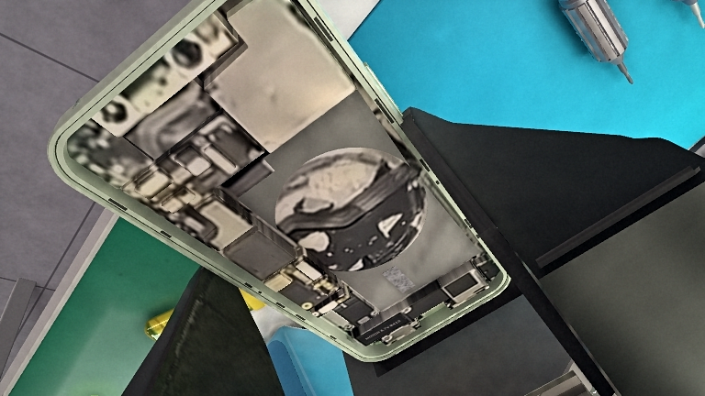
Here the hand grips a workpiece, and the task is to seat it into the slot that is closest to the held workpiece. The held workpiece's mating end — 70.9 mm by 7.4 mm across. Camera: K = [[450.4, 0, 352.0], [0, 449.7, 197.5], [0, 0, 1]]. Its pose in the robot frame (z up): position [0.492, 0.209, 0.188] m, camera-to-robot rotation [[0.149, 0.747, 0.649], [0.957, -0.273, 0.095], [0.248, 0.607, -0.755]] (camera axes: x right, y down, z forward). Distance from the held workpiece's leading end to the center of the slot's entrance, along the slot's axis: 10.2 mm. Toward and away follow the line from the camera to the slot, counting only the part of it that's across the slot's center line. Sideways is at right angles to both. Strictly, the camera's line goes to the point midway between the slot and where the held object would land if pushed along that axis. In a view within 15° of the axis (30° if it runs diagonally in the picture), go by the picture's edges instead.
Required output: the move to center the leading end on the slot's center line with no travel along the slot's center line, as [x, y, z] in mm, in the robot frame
[0.5, -1.1, -2.1]
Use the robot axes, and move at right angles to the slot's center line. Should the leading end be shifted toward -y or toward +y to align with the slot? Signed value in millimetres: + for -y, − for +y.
1.1
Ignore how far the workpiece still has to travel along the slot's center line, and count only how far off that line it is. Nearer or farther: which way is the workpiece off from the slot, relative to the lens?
Nearer
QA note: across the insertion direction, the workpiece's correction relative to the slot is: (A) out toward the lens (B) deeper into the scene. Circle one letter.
B
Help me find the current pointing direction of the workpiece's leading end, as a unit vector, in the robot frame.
[0.90, 0.43, -0.01]
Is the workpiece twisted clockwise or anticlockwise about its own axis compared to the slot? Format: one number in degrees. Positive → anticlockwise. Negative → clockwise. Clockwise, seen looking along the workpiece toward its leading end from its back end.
-1
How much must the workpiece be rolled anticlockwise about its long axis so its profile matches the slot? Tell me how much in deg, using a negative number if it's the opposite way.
1
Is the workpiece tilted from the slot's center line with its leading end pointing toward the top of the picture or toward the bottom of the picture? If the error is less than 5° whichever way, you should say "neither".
neither
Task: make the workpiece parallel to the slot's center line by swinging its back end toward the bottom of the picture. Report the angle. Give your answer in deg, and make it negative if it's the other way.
-1
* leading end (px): (438, 320)
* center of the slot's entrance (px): (444, 327)
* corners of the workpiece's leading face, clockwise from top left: (378, 346), (496, 277), (505, 291), (383, 362)
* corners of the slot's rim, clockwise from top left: (371, 358), (513, 275), (525, 292), (377, 378)
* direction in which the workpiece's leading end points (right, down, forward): [0.54, 0.55, 0.63]
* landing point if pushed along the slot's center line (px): (448, 330)
